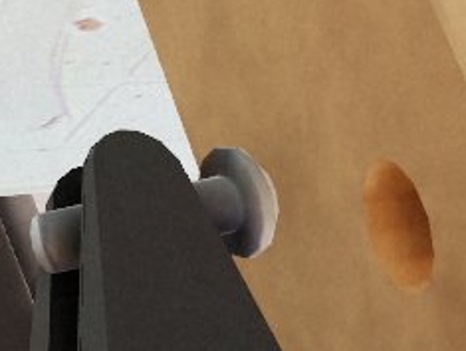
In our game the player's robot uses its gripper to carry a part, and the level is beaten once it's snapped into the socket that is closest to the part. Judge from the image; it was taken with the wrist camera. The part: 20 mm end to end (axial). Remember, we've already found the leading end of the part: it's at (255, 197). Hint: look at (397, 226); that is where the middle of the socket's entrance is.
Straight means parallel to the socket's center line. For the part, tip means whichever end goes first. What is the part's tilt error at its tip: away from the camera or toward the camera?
The tip is off by 13.0° away from the camera.
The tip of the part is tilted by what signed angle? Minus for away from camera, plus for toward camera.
-13.0°
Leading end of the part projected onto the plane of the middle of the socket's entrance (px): (385, 169)
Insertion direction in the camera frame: [0.92, -0.18, 0.34]
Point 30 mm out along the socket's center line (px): (70, 301)
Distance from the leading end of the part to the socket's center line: 5.0 mm
